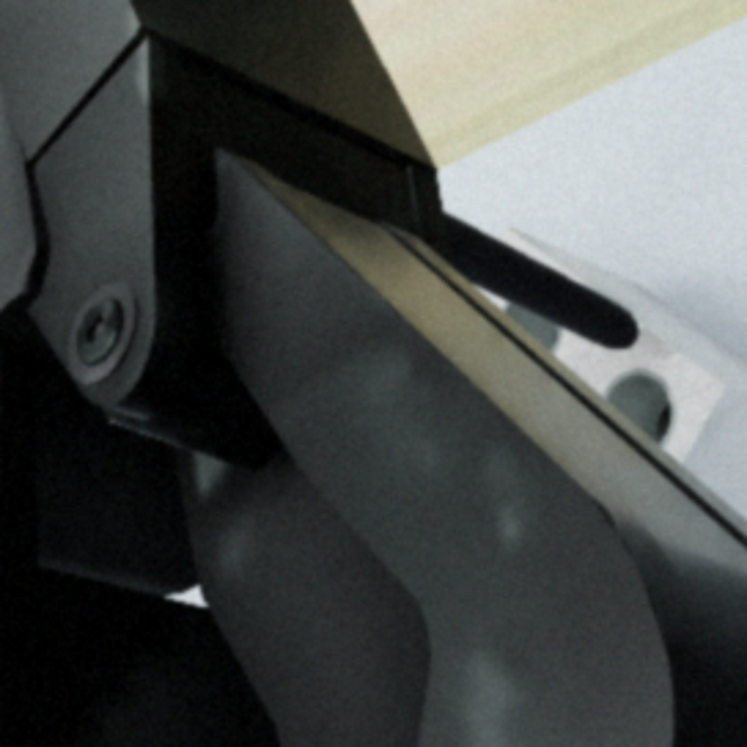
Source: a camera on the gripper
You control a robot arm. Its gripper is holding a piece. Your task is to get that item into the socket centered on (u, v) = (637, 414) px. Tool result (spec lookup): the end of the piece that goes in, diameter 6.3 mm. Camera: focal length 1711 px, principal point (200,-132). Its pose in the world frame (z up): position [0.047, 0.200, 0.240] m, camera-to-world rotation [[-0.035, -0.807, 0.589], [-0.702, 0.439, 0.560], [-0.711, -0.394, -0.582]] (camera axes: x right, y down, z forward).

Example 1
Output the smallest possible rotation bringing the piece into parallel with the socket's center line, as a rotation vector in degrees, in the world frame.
[6, -8, 0]

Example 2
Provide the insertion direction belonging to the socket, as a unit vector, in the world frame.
[0.00, 0.00, -1.00]

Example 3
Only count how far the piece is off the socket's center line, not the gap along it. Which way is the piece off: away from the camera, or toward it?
away

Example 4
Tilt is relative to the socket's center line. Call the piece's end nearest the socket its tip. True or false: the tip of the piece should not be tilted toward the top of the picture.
False

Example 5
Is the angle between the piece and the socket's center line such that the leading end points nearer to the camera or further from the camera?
nearer

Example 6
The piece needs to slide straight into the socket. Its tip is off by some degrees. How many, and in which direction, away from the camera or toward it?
9.0 degrees, toward the camera.

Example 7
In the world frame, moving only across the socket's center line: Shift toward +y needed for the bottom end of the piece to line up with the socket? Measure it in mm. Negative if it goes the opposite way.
3

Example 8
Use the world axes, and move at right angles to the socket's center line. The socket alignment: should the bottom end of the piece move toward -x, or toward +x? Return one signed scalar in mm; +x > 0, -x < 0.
-9

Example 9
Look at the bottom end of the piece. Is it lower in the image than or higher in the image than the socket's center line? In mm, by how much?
9 mm higher

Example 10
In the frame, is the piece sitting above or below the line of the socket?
Above

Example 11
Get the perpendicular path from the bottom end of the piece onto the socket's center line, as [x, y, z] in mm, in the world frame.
[-9.2, 3.0, 0.0]
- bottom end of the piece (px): (631,336)
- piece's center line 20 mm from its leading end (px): (529,284)
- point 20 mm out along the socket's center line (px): (548,381)
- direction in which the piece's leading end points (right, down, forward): [0.77, 0.46, 0.44]
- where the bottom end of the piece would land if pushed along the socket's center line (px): (643,341)
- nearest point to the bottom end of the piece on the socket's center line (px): (625,410)
